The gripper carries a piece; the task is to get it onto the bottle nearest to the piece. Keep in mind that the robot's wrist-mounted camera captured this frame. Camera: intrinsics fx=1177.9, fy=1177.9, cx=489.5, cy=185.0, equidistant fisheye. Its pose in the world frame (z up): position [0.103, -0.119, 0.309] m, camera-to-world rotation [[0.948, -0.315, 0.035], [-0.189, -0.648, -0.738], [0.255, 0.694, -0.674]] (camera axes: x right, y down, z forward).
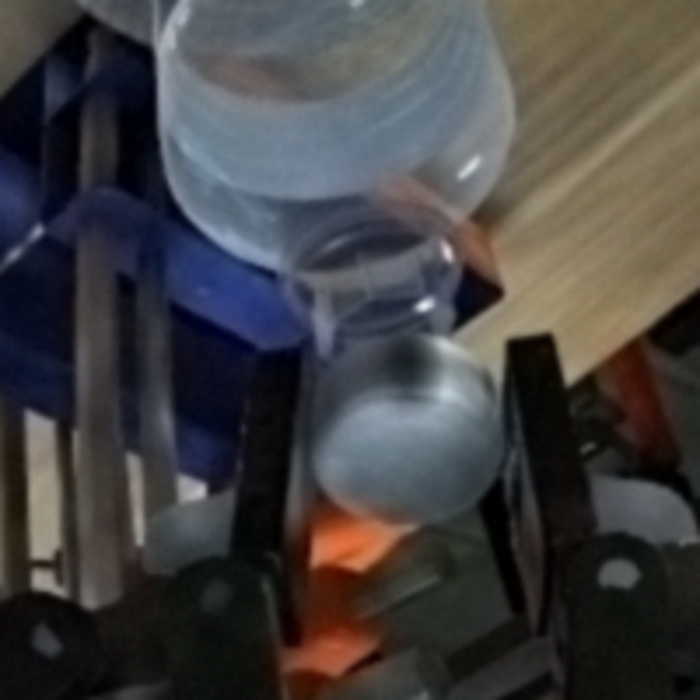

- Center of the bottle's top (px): (388, 336)
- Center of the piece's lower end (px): (405, 406)
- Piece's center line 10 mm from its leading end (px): (407, 455)
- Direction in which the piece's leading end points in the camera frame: [-0.09, -0.51, 0.86]
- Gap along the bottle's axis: 15.5 mm
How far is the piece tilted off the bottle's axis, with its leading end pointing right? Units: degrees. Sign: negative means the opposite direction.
8
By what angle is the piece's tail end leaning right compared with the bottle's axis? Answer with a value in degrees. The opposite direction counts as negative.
-8
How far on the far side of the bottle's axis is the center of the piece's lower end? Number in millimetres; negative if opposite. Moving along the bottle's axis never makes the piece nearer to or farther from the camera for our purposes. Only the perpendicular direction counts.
-3.5
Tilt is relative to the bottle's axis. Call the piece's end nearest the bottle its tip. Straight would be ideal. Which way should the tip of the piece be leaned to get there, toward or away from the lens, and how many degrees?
Toward the lens, 16°
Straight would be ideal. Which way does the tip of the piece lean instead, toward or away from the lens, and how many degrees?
Away from the lens, 16°
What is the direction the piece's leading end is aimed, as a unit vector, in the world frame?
[0.11, -0.28, -0.95]
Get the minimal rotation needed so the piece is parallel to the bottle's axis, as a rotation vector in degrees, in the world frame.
[17, 6, 0]
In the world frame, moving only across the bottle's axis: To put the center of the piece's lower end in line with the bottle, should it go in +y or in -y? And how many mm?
-y, 3.5 mm
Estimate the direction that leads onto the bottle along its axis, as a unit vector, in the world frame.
[0.00, 0.00, -1.00]
